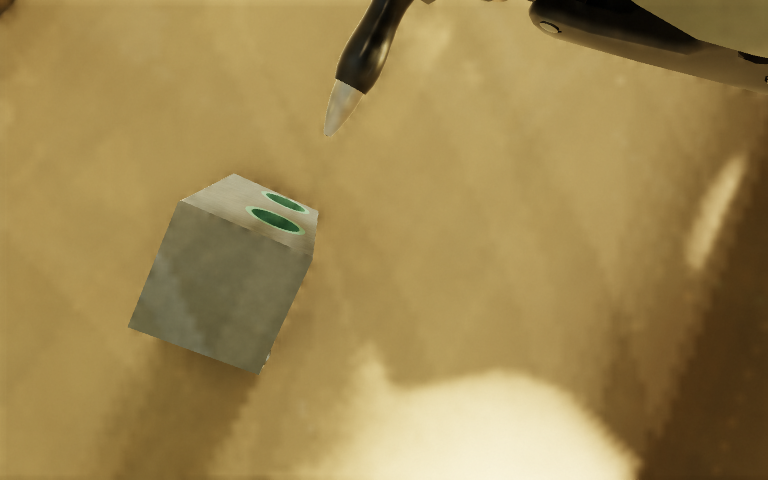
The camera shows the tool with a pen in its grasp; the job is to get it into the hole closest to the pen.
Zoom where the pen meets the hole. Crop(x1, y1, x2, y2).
crop(130, 0, 520, 390)
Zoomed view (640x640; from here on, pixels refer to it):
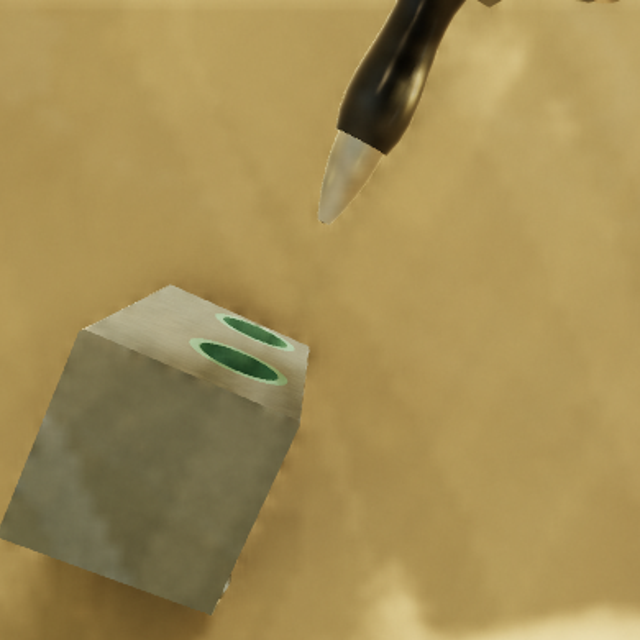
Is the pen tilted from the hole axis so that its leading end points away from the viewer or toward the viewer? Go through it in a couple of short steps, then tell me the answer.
If it were straight, the pen would be seen about 89° from end-on
It's seen about 86° from end-on
Its back end leans 89 - 86 = 3° toward the viewer, so its leading end points away from the viewer
=> away
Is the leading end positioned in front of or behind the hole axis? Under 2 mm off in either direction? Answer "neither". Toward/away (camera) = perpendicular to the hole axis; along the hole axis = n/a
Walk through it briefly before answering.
Leading end at [323, 223], hole at [239, 361]
Gap along the axis ≈ 33.1 mm
Pushed straight in, it lands at [255, 374]
Its miss has a component of 5.6 px toward the viewer
Scale that way ≈ 1.09 px/mm
Offset = 5.6 / 1.09 = 5.1 mm
=> in front
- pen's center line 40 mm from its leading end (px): [416, 25]
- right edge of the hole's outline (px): [278, 378]
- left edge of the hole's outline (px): [199, 344]
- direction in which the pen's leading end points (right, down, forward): [-0.46, 0.87, 0.20]
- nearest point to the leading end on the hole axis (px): [305, 213]
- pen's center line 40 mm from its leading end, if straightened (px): [411, 25]
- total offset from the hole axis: 6.5 mm
